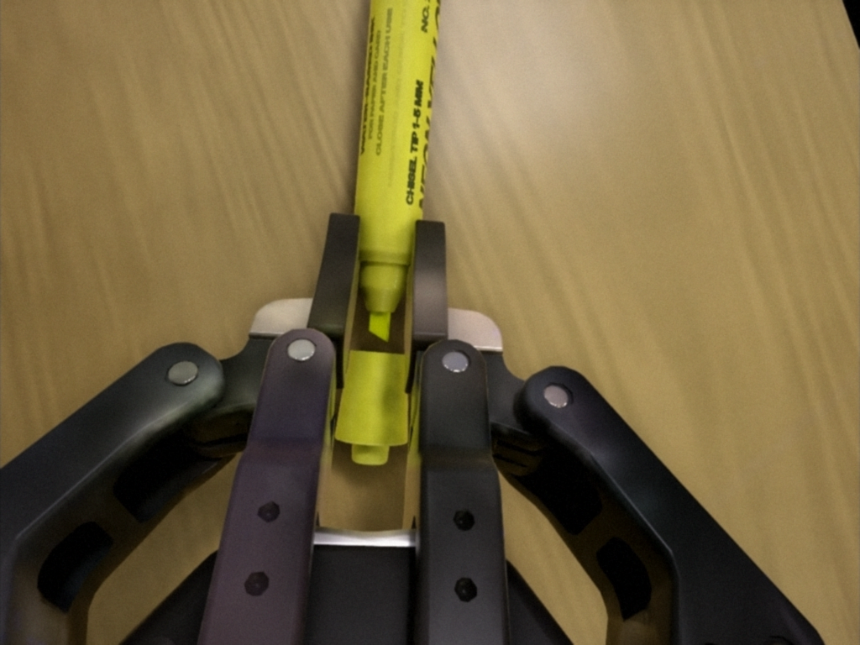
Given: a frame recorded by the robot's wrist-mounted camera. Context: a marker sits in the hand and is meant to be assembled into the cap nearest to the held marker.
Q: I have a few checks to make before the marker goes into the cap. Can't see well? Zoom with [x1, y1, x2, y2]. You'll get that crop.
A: [300, 230, 490, 420]
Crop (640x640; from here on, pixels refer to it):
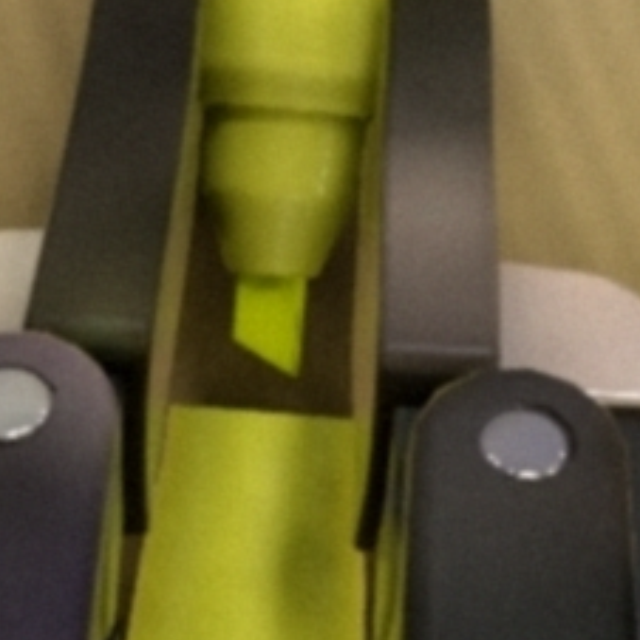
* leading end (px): [276, 373]
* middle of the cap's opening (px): [266, 413]
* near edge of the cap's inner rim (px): [266, 412]
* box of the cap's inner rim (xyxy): [181, 406, 350, 420]
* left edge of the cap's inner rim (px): [181, 406]
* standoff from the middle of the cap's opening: 3.0 mm
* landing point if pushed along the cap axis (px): [273, 413]
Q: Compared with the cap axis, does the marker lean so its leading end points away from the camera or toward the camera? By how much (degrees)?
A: away, 7.6°
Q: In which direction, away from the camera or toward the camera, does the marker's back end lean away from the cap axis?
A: toward
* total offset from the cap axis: 3.4 mm
